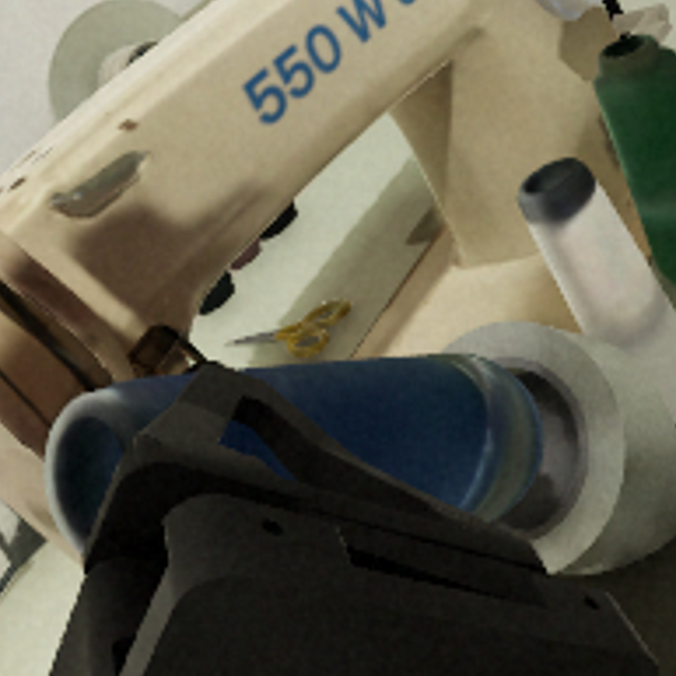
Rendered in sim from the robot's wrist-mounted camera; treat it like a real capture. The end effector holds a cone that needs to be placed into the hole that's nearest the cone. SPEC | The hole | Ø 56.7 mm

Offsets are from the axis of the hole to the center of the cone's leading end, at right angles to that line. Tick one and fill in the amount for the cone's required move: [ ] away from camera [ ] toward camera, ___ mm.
Away from camera, 6.7 mm
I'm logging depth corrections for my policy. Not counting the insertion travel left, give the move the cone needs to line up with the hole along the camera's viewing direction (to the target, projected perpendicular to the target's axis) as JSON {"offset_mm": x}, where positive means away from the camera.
{"offset_mm": 6.7}
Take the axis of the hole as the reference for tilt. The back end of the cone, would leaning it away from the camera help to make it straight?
Yes
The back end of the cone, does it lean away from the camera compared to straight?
No
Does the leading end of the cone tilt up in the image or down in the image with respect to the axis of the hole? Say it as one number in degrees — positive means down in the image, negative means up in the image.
-4
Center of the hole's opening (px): (504, 451)
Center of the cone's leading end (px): (476, 438)
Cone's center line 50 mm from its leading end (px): (384, 448)
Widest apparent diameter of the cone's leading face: 150 px
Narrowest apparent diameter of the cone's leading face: 129 px
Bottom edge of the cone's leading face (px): (477, 513)
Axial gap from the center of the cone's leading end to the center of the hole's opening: 27.7 mm
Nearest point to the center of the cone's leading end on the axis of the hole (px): (458, 450)
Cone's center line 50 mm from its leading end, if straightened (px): (376, 434)
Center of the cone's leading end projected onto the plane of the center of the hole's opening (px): (521, 440)
